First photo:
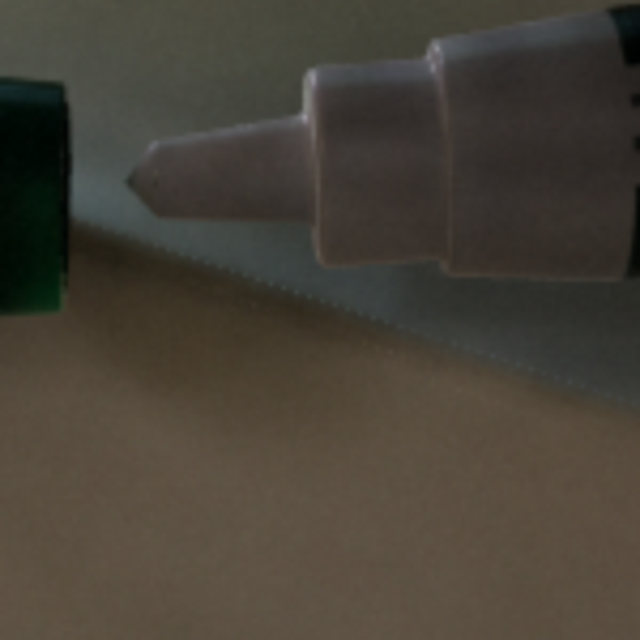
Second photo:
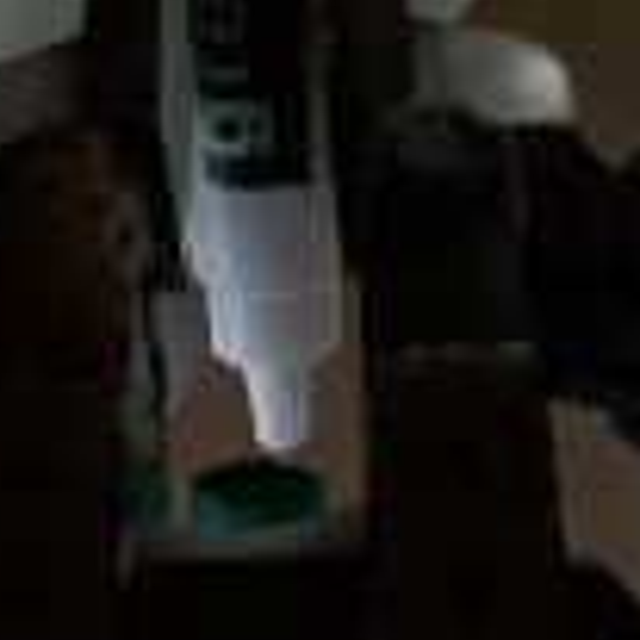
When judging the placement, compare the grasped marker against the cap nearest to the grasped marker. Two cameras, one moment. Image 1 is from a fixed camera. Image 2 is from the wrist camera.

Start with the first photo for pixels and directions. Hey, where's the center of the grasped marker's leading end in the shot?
(124, 182)

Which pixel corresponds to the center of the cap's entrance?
(65, 198)

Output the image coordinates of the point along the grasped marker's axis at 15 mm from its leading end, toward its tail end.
(358, 165)

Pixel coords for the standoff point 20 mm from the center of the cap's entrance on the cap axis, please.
(372, 202)

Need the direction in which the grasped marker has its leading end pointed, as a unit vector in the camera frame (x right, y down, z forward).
[-1.00, 0.07, 0.05]

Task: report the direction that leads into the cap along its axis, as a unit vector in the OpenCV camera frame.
[-1.00, -0.02, 0.07]

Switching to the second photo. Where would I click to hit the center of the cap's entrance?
(257, 482)

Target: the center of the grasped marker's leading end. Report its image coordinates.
(283, 455)

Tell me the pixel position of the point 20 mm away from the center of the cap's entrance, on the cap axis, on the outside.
(260, 299)

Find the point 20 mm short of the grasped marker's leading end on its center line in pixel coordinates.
(273, 272)

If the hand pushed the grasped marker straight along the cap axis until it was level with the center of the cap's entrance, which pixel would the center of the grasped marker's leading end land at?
(282, 491)

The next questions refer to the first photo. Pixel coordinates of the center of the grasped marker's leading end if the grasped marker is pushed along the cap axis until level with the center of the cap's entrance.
(63, 182)

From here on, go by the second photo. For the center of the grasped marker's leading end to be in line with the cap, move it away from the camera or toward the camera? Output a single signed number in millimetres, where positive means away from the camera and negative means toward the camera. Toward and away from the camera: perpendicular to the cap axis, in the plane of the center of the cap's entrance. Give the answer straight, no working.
3

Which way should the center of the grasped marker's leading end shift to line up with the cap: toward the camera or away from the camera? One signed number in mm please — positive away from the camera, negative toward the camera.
3

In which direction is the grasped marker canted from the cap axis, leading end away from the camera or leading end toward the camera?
away

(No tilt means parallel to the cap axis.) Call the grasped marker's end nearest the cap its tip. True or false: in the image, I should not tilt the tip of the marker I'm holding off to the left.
False
